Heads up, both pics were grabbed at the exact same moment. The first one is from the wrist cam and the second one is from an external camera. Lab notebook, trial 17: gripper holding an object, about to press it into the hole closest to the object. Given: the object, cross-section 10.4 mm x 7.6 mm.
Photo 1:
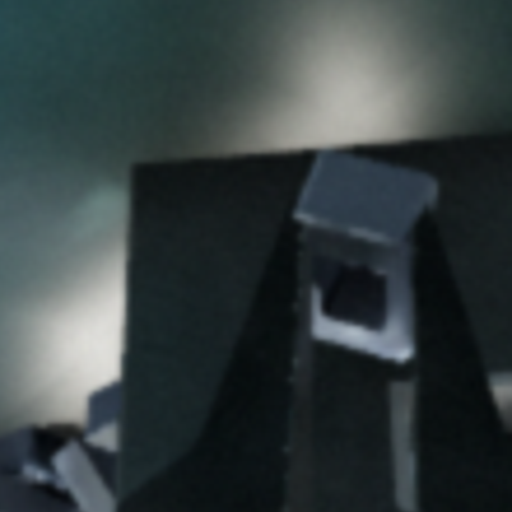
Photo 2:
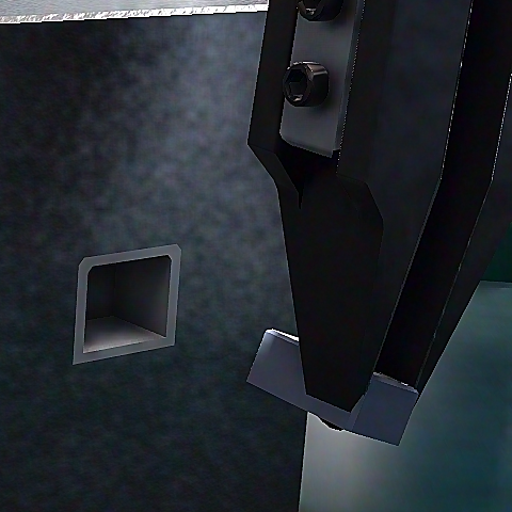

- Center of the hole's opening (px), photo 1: [481, 440]
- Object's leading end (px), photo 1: [367, 317]
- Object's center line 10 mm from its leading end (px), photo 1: [365, 259]
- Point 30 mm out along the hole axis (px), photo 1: [477, 291]
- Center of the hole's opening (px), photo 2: [128, 303]
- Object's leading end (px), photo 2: [280, 361]
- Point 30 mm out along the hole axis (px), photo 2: [283, 364]
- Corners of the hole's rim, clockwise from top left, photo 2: [88, 266], [171, 254], [165, 337], [83, 353]
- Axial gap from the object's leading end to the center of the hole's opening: 0.0197 m
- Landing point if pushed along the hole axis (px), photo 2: [181, 322]
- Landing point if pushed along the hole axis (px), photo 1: [381, 410]

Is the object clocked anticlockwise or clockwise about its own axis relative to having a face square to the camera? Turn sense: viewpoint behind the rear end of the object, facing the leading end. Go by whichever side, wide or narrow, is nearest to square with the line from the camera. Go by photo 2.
Anticlockwise

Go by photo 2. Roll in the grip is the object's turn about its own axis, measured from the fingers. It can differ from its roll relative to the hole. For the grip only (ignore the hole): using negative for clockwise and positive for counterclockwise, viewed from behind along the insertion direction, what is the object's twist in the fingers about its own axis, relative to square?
-18°

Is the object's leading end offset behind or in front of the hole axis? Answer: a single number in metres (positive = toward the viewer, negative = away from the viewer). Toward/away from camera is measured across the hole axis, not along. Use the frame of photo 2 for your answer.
-0.0110

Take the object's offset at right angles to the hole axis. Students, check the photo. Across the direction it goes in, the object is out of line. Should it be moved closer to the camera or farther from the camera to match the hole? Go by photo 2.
Closer

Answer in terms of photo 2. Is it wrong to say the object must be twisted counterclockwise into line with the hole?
No

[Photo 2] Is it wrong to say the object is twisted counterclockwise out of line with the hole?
Yes

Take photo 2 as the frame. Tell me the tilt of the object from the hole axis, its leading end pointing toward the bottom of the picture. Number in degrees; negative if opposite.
-3

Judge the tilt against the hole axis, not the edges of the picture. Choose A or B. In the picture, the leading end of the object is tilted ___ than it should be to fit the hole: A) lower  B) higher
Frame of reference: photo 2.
B

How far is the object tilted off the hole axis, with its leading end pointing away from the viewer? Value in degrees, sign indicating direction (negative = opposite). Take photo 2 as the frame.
2

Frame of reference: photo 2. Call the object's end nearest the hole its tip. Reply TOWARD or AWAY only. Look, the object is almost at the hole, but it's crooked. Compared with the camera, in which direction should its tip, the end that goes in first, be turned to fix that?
TOWARD

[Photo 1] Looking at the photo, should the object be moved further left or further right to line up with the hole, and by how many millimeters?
Further right, 10.2 mm

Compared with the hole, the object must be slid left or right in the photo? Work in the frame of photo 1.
Right
